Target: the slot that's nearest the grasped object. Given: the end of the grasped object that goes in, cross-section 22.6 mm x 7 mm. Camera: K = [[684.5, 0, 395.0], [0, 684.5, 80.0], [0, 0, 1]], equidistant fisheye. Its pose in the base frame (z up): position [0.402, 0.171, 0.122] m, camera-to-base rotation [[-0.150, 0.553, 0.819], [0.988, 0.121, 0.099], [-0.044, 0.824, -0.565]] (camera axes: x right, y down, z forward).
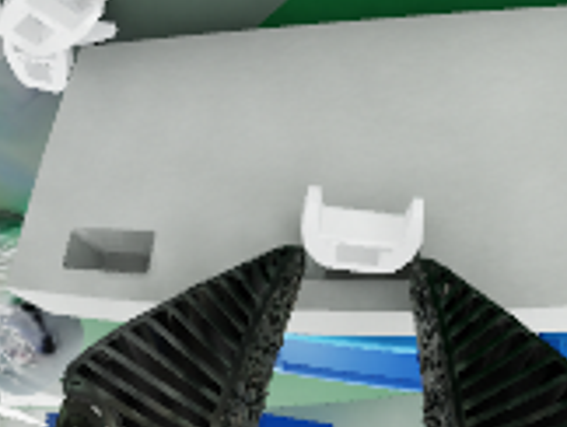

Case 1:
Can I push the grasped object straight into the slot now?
No. Swing the grasped object's rear end 16° left and 3° up in the image, pivoting on its leading end. Roll it 2° counterclockwise, as seen from its rear end. Shift the grasped object 1.9 mm up in the image. Then guide it straight in.
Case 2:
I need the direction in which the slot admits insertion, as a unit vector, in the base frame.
[0.95, 0.32, 0.00]
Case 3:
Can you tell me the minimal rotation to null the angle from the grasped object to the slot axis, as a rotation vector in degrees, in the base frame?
[1, -2, 16]
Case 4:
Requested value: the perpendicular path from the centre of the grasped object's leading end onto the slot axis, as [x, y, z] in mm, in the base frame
[0.1, -0.3, -1.9]
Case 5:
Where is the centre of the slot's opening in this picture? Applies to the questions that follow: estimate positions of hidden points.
(360, 255)
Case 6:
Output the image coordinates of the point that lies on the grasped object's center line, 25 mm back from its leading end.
(363, 217)
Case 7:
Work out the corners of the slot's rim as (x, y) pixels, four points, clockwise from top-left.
(305, 232), (421, 230), (420, 280), (300, 280)
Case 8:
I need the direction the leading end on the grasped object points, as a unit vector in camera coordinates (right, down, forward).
[-0.10, 0.53, 0.84]
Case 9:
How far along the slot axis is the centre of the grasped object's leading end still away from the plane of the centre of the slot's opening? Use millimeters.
4.6 mm
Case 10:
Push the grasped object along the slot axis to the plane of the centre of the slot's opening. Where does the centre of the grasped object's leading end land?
(361, 263)
